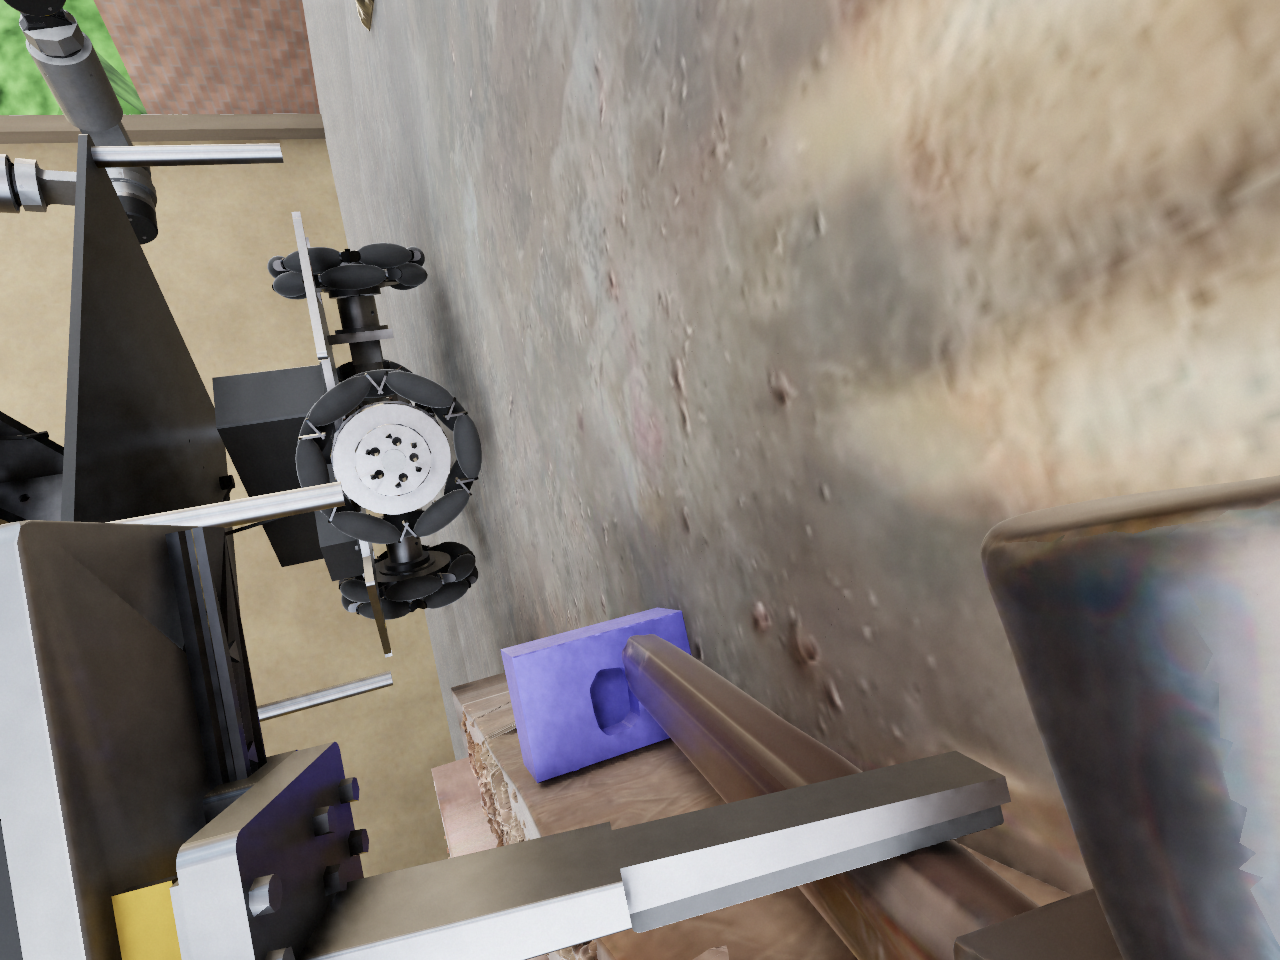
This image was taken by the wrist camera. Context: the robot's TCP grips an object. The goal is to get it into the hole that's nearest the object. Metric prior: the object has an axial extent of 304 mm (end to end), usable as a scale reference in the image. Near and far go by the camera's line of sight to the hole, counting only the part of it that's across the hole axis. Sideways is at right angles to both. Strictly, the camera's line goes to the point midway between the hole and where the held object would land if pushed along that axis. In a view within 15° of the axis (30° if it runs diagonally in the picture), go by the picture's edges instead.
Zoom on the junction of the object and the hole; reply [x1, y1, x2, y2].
[540, 520, 850, 830]
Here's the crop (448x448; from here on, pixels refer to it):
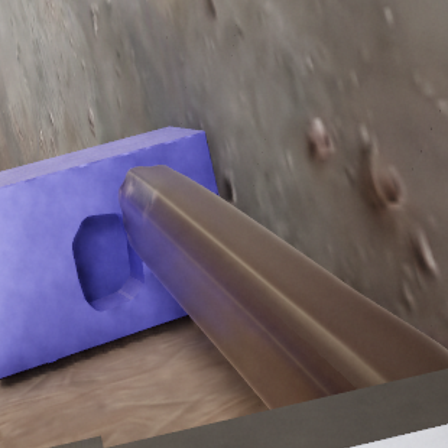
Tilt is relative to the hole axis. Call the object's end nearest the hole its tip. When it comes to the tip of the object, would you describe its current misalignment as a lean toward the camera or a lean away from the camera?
Away
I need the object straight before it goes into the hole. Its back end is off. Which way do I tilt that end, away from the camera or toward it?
Away from the camera.
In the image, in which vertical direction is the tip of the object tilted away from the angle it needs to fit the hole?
Up
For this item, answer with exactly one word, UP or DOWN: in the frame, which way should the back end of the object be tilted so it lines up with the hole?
UP
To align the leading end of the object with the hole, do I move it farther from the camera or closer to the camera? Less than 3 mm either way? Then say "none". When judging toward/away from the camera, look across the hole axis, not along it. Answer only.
Closer
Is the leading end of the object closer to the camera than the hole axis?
No
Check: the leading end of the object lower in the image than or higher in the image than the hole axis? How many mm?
20.6 mm higher
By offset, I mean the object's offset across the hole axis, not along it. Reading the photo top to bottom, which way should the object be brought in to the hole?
Toward the bottom
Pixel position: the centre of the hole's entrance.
[109, 259]
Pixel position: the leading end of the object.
[152, 208]
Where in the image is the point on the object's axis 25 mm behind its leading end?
[167, 221]
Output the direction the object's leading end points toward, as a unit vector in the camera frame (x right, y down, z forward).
[-0.17, 0.09, 0.98]
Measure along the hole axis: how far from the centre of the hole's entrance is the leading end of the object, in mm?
8.2 mm
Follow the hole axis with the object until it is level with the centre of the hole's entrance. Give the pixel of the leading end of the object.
[144, 205]
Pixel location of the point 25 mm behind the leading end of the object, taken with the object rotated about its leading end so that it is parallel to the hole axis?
[180, 217]
